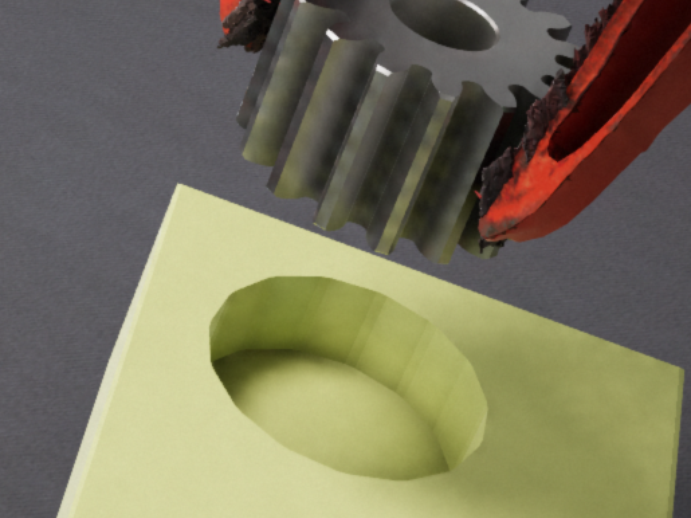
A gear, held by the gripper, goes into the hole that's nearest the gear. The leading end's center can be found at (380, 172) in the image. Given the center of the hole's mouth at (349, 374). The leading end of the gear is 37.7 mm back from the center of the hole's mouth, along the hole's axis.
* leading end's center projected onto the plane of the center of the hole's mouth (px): (293, 369)
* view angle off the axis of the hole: 52°
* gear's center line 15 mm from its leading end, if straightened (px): (418, 86)
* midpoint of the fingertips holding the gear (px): (392, 114)

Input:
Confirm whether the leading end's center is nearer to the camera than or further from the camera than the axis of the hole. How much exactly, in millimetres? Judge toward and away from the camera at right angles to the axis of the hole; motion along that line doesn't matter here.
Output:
4.4 mm nearer

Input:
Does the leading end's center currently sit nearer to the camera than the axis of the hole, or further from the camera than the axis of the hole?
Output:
nearer

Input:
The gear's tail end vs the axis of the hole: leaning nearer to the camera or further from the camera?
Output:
further

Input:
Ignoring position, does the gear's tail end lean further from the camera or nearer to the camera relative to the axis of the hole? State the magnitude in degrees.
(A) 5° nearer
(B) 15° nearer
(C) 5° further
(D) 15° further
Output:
C
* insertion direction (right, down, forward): [-0.30, 0.72, 0.62]
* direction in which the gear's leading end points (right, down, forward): [-0.31, 0.77, 0.55]
